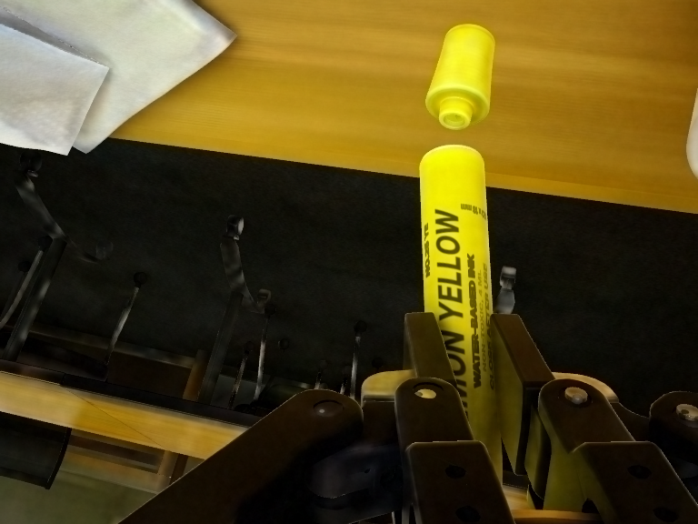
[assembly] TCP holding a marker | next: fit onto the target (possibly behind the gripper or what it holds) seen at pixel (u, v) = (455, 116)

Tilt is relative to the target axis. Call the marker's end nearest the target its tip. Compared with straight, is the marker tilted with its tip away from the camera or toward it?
It's tilted with its tip away from the camera.

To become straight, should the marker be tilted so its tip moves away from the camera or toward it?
It should be tilted so its tip moves toward the camera.

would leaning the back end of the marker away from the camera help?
yes

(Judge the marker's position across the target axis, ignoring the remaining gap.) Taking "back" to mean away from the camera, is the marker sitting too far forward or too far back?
too far back

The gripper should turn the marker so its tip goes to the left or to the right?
So the tip goes to the right.

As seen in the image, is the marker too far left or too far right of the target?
Too far right
